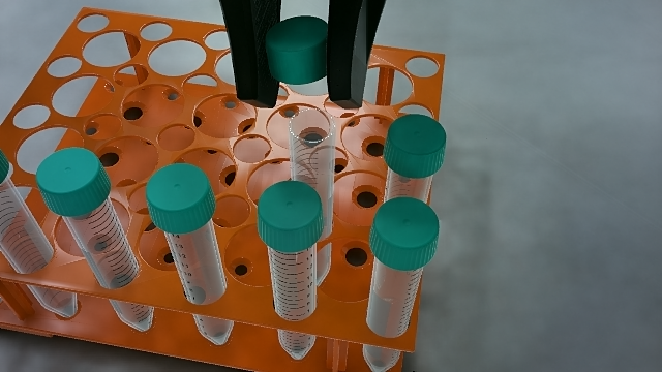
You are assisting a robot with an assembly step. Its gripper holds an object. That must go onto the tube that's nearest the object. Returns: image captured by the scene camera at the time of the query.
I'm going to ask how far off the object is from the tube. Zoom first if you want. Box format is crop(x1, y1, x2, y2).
crop(230, 30, 380, 180)
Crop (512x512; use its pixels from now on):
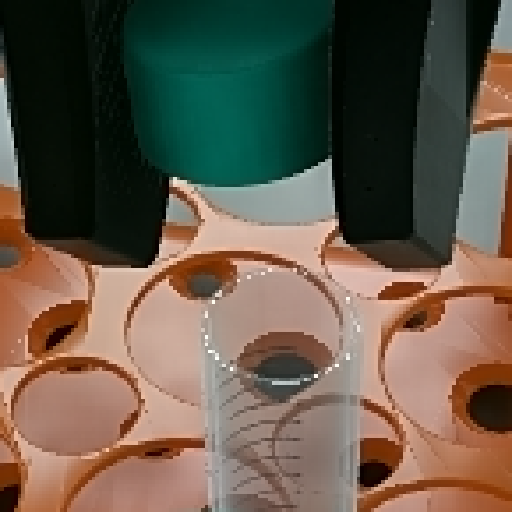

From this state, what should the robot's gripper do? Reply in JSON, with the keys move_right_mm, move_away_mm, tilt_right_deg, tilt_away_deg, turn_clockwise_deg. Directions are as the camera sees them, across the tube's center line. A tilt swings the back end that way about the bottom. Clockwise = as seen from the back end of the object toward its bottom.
{"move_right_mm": 2.5, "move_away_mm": -0.6, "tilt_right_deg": 9, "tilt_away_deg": -6, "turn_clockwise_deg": 0}

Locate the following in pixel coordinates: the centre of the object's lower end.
(252, 116)

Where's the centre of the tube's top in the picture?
(281, 325)

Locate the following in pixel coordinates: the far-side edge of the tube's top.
(280, 266)

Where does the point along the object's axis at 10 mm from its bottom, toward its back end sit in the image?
(233, 21)

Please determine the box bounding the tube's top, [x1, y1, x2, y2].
[200, 267, 363, 386]

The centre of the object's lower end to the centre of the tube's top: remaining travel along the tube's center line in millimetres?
26.9 mm

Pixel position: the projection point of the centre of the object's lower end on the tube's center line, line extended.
(280, 120)

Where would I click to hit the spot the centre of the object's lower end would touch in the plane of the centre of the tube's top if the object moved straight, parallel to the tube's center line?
(257, 321)

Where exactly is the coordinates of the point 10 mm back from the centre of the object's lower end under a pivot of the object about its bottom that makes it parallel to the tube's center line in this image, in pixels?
(251, 28)

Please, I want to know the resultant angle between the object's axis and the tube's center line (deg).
11
